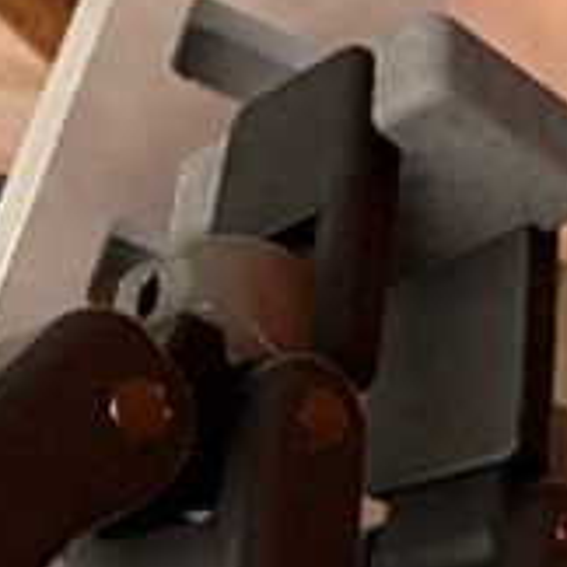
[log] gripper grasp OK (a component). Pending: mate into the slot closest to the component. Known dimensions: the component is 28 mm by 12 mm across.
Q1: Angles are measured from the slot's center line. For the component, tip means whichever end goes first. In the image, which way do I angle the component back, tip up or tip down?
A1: Tip up
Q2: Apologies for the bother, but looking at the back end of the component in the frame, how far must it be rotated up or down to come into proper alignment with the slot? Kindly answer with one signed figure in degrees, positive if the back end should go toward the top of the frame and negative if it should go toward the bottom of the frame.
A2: -5°
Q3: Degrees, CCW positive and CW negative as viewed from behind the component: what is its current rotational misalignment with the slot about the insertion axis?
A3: 2°
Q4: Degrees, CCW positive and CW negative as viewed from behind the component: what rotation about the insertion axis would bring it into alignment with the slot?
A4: -2°
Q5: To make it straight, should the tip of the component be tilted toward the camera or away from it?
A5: The tip should be tilted 25° away from the camera.
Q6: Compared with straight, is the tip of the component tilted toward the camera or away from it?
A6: The tip is tilted 25° toward the camera.
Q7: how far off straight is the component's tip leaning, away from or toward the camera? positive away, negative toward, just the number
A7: -25°
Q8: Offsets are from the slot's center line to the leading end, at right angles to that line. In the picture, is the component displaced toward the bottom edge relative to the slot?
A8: No
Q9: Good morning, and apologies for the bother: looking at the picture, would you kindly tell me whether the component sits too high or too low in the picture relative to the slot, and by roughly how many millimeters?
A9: Too high, by 2.6 mm
